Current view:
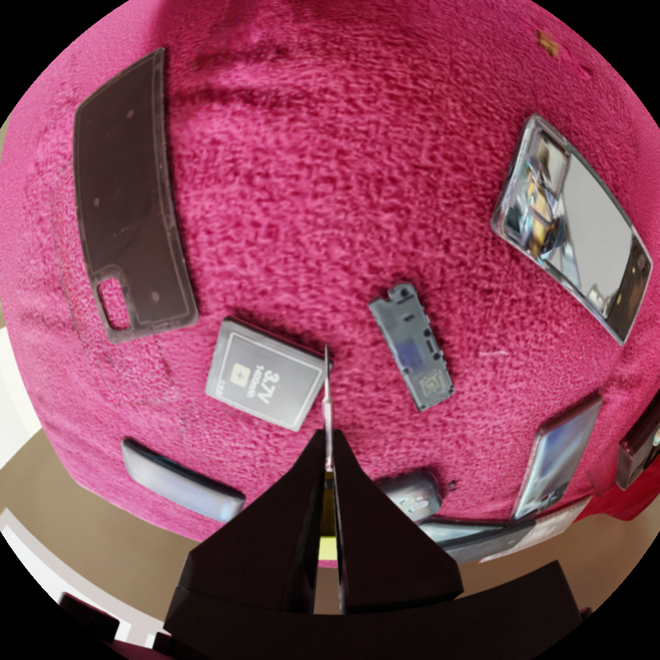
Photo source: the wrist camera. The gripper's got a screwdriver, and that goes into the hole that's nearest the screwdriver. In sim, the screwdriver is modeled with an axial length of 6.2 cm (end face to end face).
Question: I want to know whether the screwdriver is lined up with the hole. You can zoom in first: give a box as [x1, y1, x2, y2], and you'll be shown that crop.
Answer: [280, 420, 380, 520]
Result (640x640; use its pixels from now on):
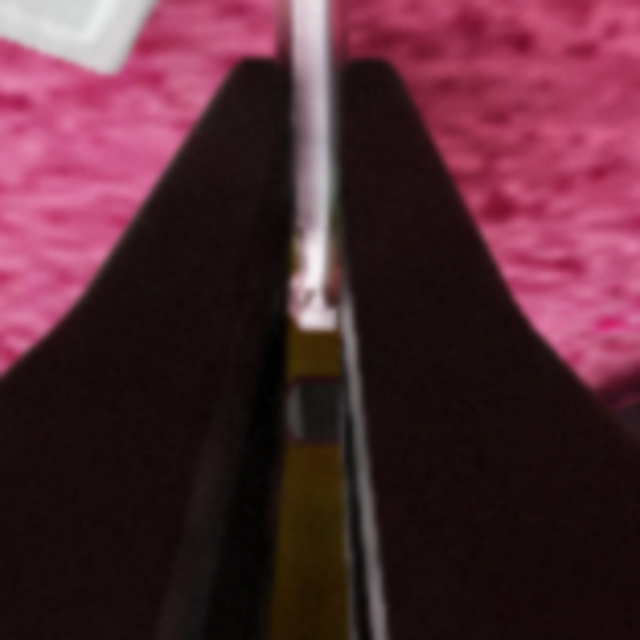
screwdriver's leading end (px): (319, 312)
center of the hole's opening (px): (318, 409)
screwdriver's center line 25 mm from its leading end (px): (311, 61)
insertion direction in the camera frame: [0.02, 0.93, 0.36]
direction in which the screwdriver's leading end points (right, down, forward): [0.02, 0.93, 0.36]
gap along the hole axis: 8.6 mm
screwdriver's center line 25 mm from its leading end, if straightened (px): (309, 59)
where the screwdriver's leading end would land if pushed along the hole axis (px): (322, 382)
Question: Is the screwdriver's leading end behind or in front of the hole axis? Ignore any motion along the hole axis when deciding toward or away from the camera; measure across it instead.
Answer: behind
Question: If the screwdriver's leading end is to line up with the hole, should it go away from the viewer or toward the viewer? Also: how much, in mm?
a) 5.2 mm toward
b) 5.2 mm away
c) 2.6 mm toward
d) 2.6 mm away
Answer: c
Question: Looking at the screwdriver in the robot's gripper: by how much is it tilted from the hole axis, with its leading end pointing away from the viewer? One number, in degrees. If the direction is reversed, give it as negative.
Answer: 0
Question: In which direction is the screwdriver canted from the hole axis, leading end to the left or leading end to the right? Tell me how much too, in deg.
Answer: 0°
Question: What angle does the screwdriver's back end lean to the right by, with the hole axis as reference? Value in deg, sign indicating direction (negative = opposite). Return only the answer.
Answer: 0
